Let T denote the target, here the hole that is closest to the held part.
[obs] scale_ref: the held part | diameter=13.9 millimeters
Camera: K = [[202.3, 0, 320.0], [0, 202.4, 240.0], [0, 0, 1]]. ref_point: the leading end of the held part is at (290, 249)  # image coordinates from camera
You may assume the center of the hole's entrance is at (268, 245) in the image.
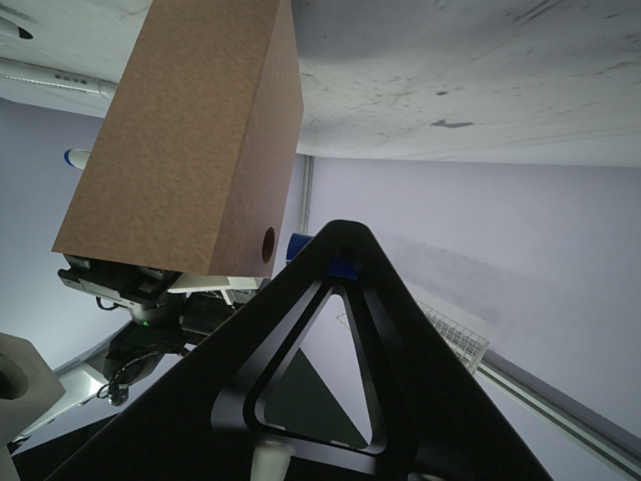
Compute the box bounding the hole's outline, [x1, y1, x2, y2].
[262, 226, 274, 263]
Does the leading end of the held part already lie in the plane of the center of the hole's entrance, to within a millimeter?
no
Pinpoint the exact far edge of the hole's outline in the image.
(273, 246)
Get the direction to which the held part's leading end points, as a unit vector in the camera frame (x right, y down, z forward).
[-0.98, -0.19, 0.06]
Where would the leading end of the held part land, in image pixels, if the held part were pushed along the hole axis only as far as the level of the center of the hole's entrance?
(270, 246)
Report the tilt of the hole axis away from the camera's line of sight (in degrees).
73°
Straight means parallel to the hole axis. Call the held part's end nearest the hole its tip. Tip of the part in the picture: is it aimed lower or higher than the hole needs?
higher
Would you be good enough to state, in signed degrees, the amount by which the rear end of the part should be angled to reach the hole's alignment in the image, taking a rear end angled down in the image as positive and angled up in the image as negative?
-3°
